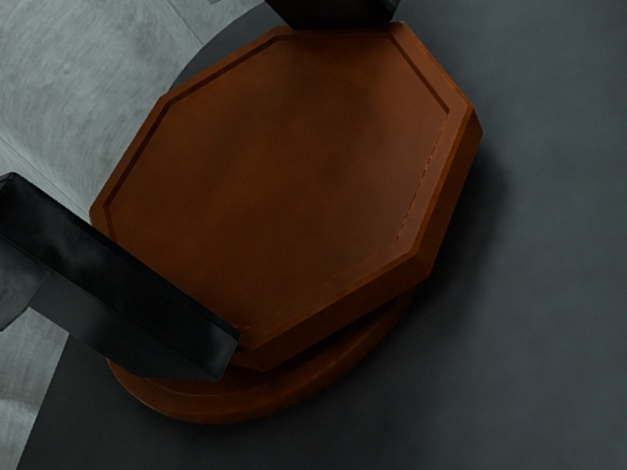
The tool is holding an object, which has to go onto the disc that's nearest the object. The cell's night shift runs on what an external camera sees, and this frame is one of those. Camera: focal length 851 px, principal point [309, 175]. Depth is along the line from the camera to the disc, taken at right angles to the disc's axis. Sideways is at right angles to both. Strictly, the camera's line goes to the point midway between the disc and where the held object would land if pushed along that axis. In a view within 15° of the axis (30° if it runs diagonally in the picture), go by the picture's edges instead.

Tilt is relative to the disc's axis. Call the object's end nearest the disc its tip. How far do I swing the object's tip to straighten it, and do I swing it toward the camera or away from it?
4°, toward the camera
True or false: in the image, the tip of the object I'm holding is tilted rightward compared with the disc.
False
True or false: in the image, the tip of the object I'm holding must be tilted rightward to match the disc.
True
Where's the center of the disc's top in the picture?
[256, 233]
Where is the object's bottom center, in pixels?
[282, 186]
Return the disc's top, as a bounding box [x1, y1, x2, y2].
[97, 90, 437, 414]
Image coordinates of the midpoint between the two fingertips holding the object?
[304, 187]
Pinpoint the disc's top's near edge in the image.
[350, 353]
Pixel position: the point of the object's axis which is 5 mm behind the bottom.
[269, 168]
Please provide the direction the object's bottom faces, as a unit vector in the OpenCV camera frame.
[0.40, 0.60, 0.69]
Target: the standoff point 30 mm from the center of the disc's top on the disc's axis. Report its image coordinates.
[155, 119]
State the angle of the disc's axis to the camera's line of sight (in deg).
49 degrees
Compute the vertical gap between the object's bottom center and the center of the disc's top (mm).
5.7 mm
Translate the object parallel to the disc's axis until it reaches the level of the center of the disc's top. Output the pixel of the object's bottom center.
[298, 206]
